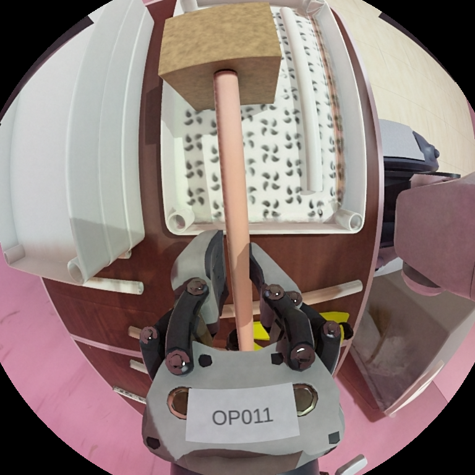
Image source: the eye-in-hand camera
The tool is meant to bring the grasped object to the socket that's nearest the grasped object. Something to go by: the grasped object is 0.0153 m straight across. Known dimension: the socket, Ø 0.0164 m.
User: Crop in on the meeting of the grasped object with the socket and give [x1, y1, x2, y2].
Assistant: [180, 30, 280, 130]
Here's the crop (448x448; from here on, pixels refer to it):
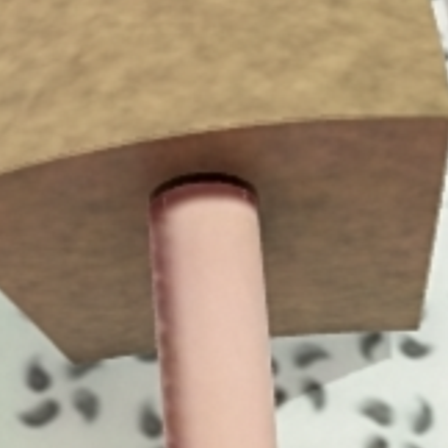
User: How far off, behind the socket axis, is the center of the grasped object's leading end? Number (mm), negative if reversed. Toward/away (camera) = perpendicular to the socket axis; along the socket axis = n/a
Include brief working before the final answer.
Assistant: Leading end at (202,207), socket at (203,201)
Gap along the axis ≈ 2.9 mm
Pushed straight in, it lands at (201,192)
Its miss has a component of 8.9 px toward the viewer
Scale that way ≈ 3.45 px/mm
Offset = 8.9 / 3.45 = 2.6 mm
=> -2.6
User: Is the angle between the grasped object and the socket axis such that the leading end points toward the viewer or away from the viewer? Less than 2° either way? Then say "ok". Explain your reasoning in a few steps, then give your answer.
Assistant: If it were straight, the grasped object would be seen about 56° from end-on
It's seen about 61° from end-on
Its tail end leans 61 - 56 = 5° away from the viewer, so its leading end points toward the viewer
=> toward
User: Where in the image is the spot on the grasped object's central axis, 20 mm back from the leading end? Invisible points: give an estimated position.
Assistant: (211,324)
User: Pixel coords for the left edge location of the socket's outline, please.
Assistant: (146,206)
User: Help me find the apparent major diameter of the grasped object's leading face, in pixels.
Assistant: 109
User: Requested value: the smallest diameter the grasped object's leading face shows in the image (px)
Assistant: 47
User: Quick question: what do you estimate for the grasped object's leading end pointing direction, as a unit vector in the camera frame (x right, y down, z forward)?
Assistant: [-0.07, -0.93, -0.36]
